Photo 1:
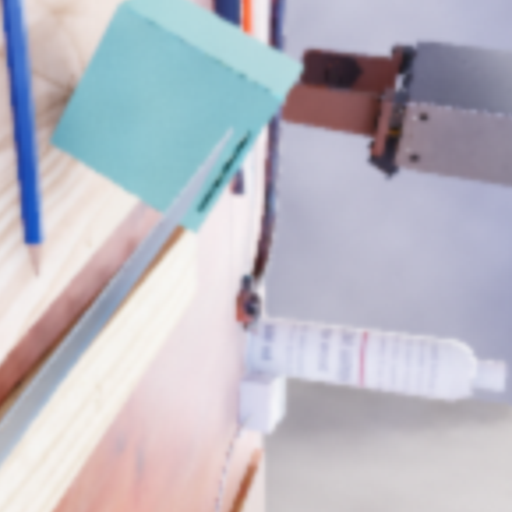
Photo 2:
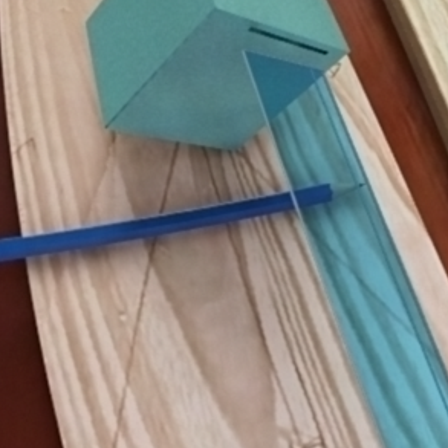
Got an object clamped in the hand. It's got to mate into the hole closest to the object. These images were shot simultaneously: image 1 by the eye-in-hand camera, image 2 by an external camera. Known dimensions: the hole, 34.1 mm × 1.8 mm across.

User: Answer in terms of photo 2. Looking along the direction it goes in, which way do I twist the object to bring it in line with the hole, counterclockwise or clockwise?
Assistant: Twist it 2° clockwise.
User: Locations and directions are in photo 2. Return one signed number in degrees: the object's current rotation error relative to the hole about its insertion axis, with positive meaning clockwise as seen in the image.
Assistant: -2
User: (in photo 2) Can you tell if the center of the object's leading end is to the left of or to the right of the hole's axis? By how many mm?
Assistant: Left, 3.9 mm
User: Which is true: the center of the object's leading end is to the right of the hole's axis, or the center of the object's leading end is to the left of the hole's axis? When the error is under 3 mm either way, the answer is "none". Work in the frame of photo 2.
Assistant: Left
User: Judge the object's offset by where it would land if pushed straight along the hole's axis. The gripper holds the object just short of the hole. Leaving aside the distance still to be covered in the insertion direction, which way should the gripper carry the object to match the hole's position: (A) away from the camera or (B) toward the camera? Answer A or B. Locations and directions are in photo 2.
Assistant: B
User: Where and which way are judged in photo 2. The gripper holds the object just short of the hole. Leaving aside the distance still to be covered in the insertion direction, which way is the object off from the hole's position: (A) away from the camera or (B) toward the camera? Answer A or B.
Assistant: A
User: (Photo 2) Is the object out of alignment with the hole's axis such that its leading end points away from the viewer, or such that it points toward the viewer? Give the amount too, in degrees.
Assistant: 0°
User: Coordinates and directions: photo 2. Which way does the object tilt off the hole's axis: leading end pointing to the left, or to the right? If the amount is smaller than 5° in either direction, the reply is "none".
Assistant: none
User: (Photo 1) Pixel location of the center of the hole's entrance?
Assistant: [222, 173]
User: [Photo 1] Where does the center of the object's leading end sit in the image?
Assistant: [209, 169]
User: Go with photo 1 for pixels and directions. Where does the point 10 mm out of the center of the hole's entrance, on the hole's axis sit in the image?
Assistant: [216, 184]
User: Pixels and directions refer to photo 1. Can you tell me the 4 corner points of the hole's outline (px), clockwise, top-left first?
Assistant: [247, 130], [251, 133], [200, 214], [195, 211]
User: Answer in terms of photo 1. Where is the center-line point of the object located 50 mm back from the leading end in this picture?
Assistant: [166, 225]
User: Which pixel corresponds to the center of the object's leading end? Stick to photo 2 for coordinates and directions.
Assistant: [284, 59]
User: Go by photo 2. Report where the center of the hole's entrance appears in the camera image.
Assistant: [290, 41]
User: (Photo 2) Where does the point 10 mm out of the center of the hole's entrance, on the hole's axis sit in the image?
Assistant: [300, 67]
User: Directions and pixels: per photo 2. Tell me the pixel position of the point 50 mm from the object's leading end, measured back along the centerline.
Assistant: [339, 205]
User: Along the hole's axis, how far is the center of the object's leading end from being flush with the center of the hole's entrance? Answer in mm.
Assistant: 3.8 mm
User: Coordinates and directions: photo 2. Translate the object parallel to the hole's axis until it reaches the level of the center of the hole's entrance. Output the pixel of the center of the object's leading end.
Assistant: [280, 50]
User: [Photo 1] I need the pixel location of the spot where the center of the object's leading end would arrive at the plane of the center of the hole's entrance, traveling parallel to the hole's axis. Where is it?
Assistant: [211, 165]
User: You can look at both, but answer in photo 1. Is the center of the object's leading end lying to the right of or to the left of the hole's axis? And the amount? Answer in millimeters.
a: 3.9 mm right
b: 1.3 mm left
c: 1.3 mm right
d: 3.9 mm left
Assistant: d
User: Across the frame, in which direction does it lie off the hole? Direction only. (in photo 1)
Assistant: left
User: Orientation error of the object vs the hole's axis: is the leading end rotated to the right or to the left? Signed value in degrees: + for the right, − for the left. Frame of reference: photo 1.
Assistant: 0
